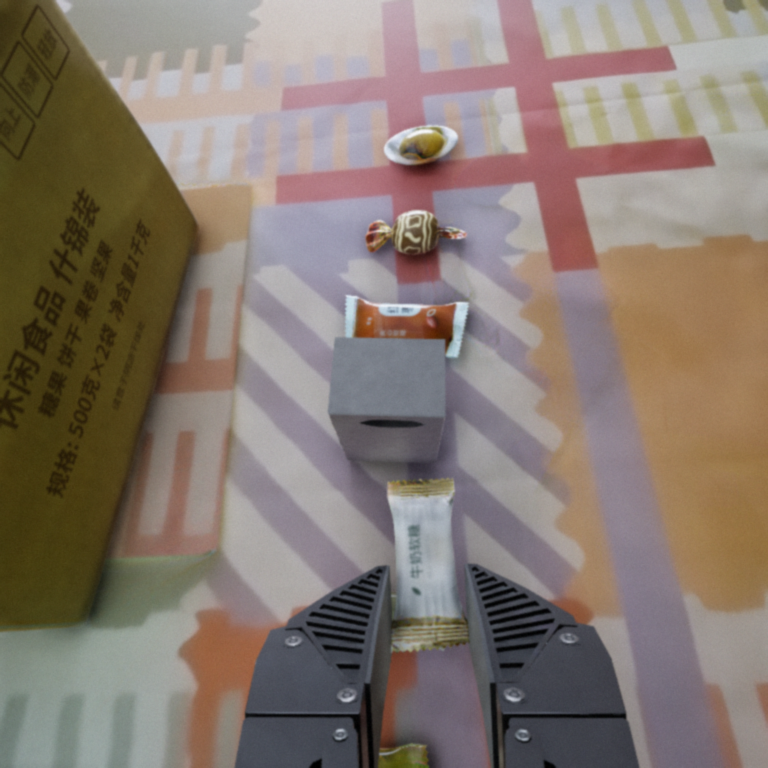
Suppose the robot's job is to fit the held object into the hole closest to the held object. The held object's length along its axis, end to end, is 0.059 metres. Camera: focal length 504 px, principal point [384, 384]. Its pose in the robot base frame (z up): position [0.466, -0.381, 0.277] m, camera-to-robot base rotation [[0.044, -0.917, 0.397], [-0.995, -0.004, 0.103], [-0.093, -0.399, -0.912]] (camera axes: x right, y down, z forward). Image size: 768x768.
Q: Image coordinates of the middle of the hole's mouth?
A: [392, 423]
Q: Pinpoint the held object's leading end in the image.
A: [420, 479]
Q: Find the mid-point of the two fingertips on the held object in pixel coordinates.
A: [428, 603]
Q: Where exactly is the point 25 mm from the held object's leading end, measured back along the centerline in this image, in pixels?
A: [424, 546]
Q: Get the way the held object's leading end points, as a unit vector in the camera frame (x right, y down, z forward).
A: [-0.03, -0.88, 0.47]
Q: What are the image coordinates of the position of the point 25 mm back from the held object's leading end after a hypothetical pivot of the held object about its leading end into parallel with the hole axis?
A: [419, 547]
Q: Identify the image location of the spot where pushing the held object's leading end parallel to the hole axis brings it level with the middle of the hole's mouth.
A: [421, 430]
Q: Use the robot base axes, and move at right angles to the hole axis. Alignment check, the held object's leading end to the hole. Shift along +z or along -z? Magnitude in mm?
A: 8.1 mm +z
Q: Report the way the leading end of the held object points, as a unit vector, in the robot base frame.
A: [0.99, 0.08, -0.07]
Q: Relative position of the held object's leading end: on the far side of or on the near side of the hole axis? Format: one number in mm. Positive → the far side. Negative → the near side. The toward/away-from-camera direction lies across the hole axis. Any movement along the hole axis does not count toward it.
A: 7.4
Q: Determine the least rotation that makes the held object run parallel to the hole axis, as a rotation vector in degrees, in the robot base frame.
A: [0, -4, -5]
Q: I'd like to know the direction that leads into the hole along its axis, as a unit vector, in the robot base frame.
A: [1.00, 0.00, 0.00]
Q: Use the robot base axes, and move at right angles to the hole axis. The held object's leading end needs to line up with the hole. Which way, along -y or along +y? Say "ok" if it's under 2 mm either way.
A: +y
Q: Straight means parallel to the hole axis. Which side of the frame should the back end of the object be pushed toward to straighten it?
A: Left
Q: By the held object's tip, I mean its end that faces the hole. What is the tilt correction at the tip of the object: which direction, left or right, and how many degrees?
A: Right, 5°
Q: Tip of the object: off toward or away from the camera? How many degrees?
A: Away, 4°
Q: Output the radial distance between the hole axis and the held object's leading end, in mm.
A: 13.4
